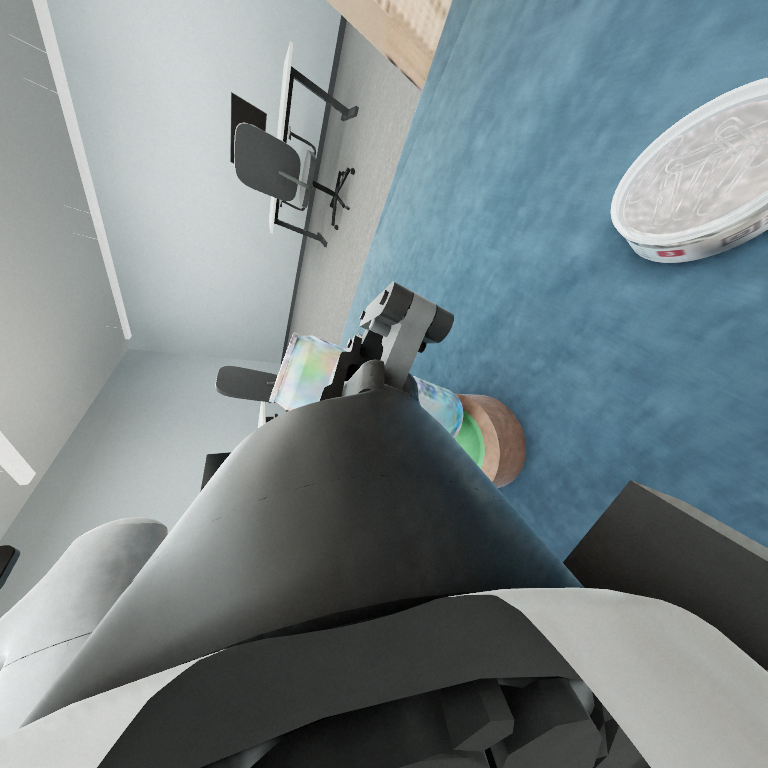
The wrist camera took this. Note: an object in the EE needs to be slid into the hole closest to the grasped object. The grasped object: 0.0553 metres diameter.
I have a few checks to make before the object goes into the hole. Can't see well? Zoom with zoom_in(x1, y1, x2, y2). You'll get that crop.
zoom_in(280, 250, 570, 540)
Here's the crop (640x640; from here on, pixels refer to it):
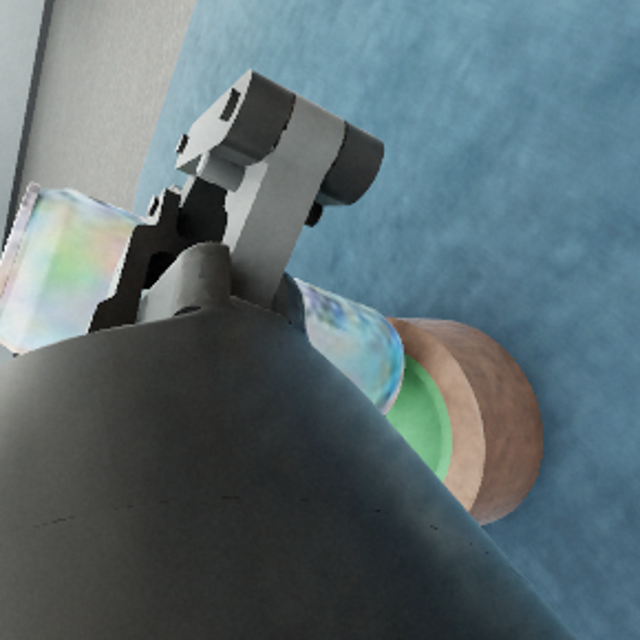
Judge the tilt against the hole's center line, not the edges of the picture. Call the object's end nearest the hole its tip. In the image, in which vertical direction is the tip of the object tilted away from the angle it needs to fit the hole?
Down
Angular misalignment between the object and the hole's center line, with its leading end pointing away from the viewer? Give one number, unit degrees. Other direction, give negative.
-3
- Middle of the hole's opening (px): [379, 425]
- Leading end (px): [359, 372]
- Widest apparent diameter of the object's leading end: 119 px
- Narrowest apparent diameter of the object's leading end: 80 px
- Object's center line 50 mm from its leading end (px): [263, 341]
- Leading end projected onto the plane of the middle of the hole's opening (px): [373, 372]
